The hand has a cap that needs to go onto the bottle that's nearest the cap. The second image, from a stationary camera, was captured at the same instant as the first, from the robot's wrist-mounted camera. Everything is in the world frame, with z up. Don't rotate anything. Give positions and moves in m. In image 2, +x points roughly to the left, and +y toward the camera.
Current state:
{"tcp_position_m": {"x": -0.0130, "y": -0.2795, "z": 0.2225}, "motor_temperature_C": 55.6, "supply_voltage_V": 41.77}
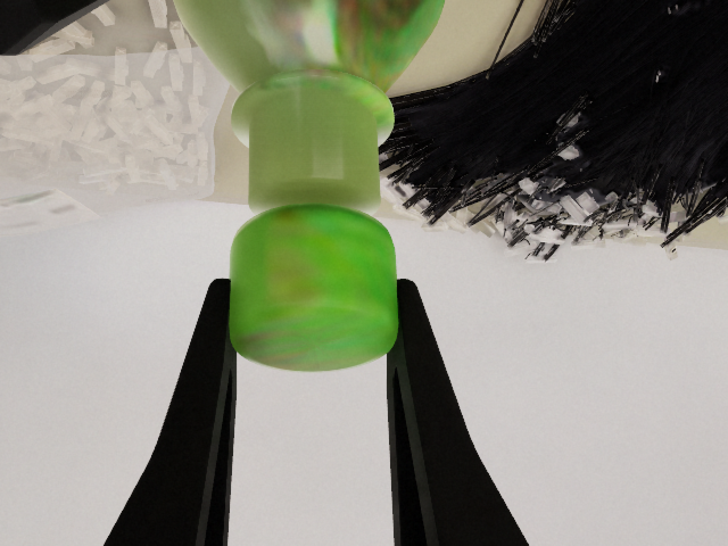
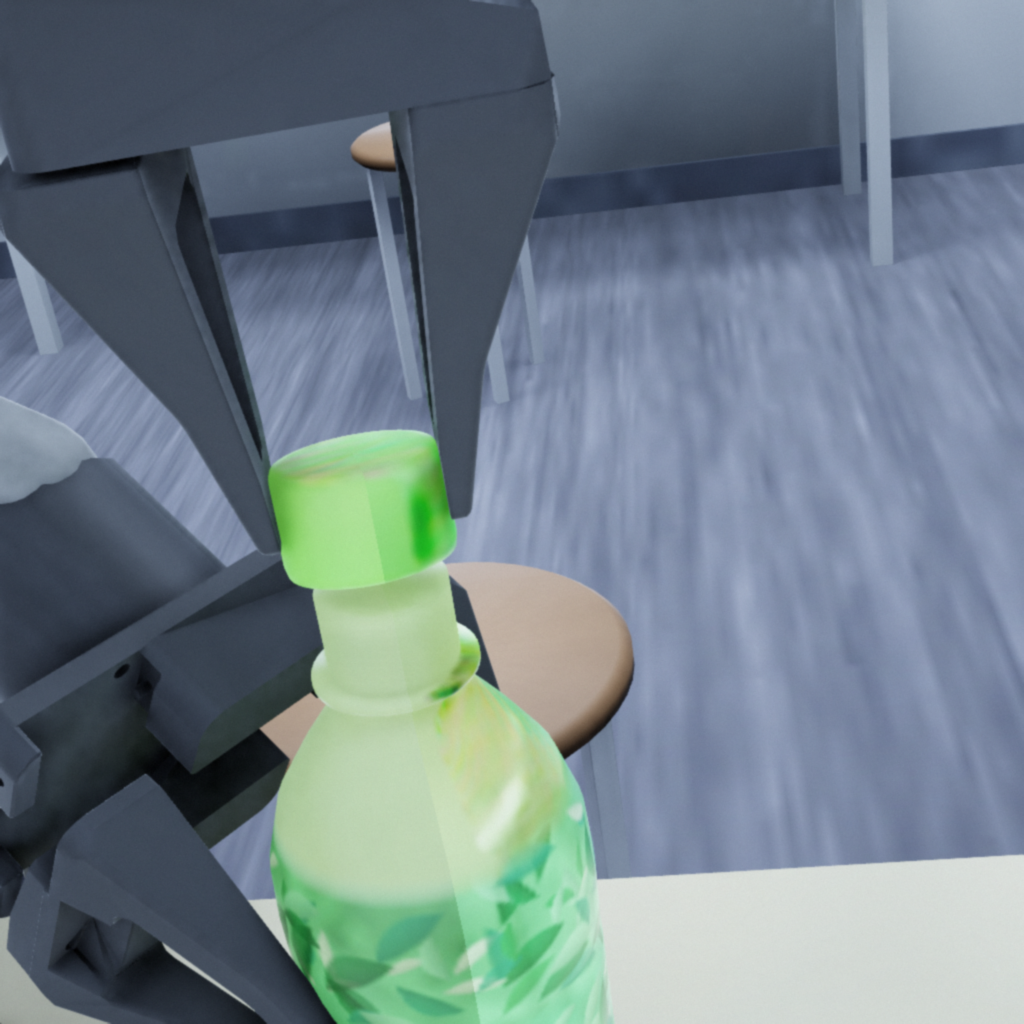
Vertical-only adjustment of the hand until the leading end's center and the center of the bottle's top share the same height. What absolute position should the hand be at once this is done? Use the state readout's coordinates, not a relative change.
{"x": -0.0130, "y": -0.2795, "z": 0.2152}

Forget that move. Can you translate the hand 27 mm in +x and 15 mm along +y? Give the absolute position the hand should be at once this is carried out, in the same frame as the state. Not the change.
{"x": 0.0140, "y": -0.2645, "z": 0.2225}
